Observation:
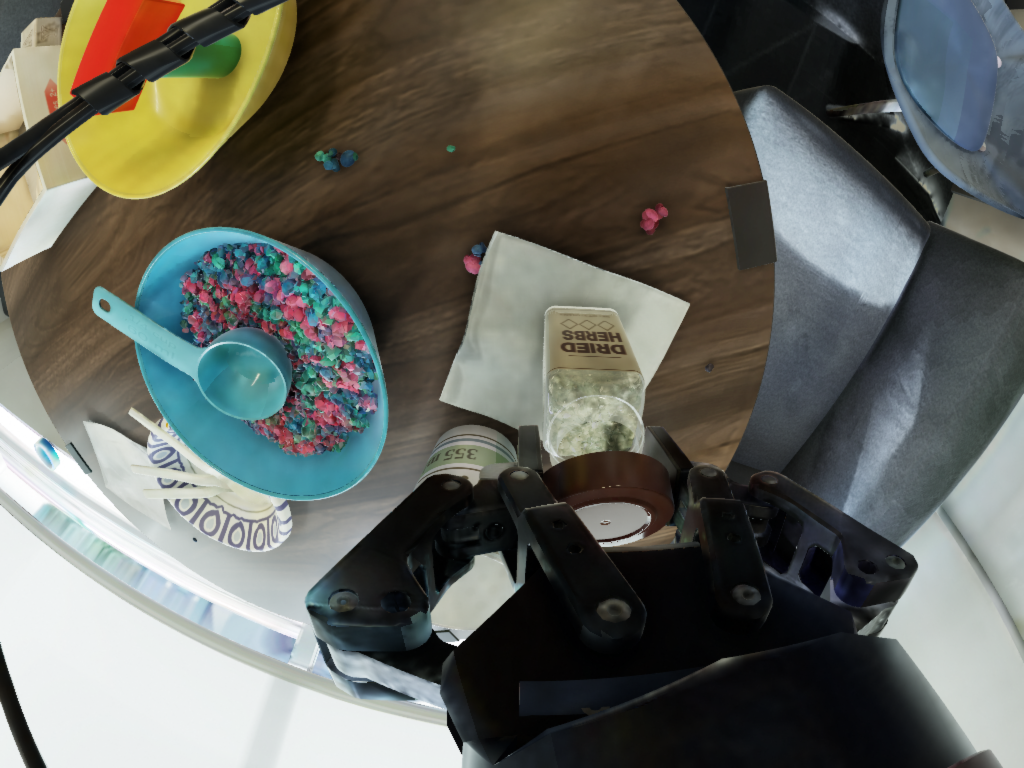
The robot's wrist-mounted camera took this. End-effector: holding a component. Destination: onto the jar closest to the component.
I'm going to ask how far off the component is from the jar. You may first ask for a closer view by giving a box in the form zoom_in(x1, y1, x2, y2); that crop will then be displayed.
zoom_in(420, 320, 710, 610)
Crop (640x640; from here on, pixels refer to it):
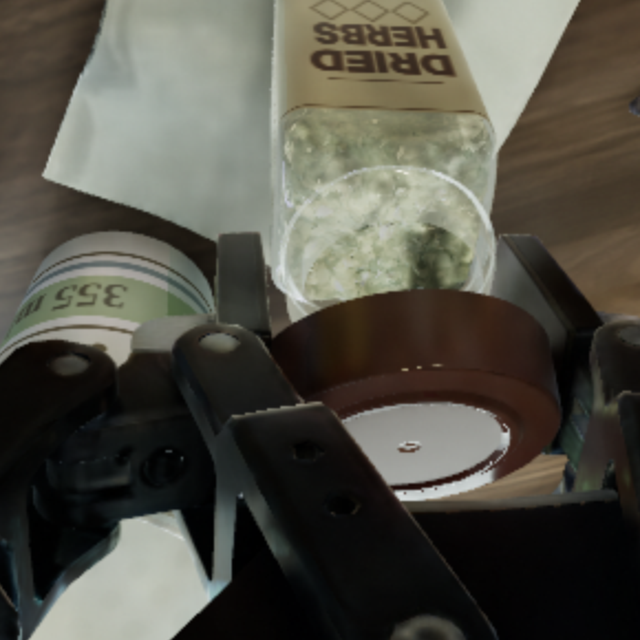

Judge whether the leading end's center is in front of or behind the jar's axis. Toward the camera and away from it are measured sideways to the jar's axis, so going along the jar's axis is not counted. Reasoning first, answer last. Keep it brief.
Leading end at [402, 372], jar at [394, 294]
Gap along the axis ≈ 26.4 mm
Pushed straight on, it lands at [386, 264]
Its miss has a component of 30.8 px toward the viewer
Scale that way ≈ 4.45 px/mm
Offset = 30.8 / 4.45 = 6.9 mm
=> In front

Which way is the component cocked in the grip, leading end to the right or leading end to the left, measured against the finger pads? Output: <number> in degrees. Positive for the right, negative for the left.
1

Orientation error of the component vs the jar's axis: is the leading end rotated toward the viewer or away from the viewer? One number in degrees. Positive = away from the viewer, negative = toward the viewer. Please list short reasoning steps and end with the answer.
Leading end at [402, 372]
10 mm back along its center line: [408, 431]
If it were straight, that would be at [408, 421]
The difference has a component of 12.2 px away from the viewer
At about 4.59 px/mm, that's 12.2 / 4.59 = 2.7 mm
Its back end leans asin(2.7 / 10) = 16° that way, so its leading end points toward the viewer
=> -16

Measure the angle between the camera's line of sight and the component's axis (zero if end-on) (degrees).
60

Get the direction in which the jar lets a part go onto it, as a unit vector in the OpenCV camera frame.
[0.06, -0.51, 0.86]

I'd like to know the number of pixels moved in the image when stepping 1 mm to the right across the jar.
5.7

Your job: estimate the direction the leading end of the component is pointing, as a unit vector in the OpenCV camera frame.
[0.02, -0.72, 0.69]

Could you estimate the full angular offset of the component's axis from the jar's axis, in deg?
15
